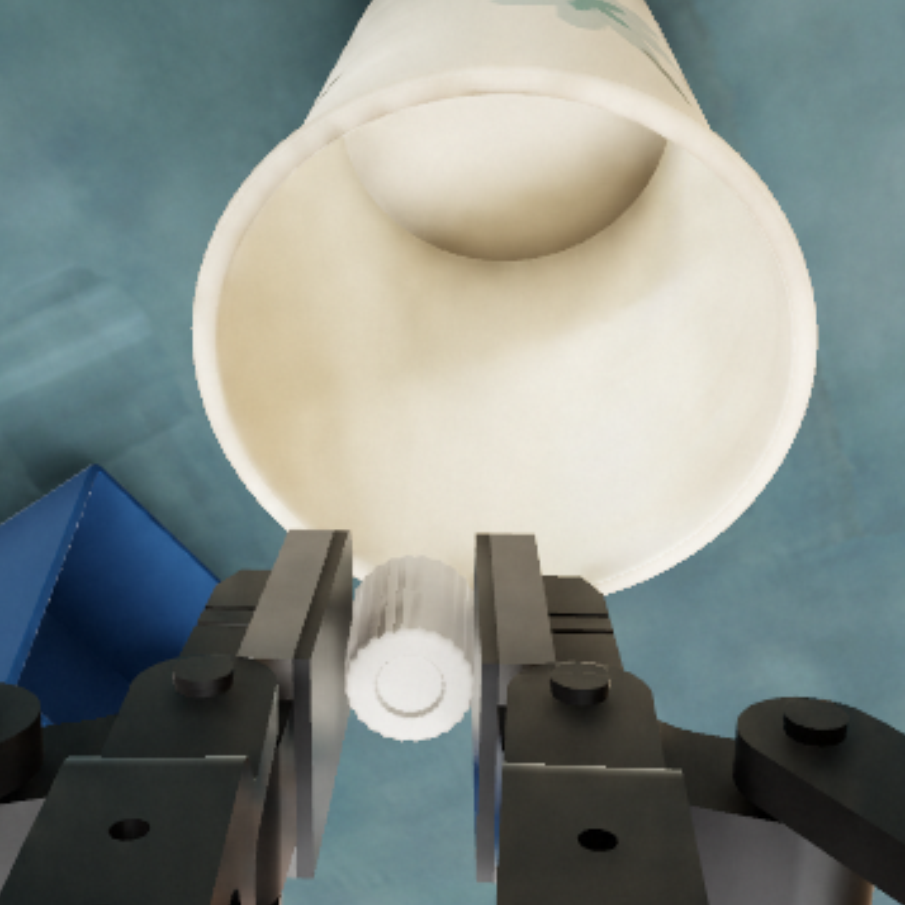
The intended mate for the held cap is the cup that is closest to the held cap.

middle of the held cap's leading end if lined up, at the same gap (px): (504, 438)
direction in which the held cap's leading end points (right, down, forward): [0.00, -0.34, 0.94]
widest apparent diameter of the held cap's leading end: 127 px
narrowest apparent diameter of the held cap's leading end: 113 px
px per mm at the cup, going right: 8.5
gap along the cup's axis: 13.8 mm
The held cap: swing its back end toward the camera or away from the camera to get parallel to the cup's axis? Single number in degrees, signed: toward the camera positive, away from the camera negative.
-14
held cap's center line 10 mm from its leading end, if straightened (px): (411, 669)
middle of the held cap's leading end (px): (414, 611)
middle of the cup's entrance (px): (502, 372)
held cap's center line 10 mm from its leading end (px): (412, 651)
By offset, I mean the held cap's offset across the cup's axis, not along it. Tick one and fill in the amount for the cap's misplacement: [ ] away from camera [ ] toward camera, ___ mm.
Away from camera, 25.0 mm
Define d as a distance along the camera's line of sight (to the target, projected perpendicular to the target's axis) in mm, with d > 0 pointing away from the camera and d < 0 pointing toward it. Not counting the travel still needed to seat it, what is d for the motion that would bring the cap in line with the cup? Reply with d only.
-25.0
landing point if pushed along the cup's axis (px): (418, 539)
